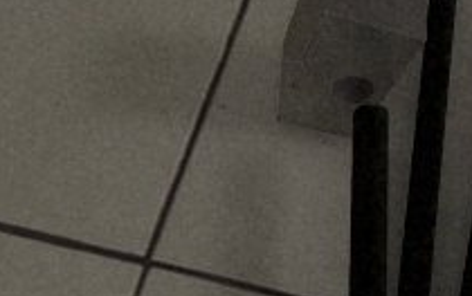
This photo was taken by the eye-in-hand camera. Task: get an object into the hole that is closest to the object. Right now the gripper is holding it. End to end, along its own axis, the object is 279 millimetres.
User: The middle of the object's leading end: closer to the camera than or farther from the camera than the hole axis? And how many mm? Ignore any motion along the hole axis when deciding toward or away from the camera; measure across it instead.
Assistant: Closer, 0.3 mm
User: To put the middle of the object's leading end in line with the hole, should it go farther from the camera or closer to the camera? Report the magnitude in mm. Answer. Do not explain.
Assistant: Farther, 0.3 mm
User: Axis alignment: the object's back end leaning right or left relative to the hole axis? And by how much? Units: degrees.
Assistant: Right, 0.4°
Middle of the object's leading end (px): (371, 114)
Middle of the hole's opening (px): (353, 90)
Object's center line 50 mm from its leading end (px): (369, 205)
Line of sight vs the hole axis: 54.5°
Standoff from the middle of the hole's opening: 14.1 mm
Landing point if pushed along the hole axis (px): (371, 90)
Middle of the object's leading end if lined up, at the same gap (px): (352, 114)
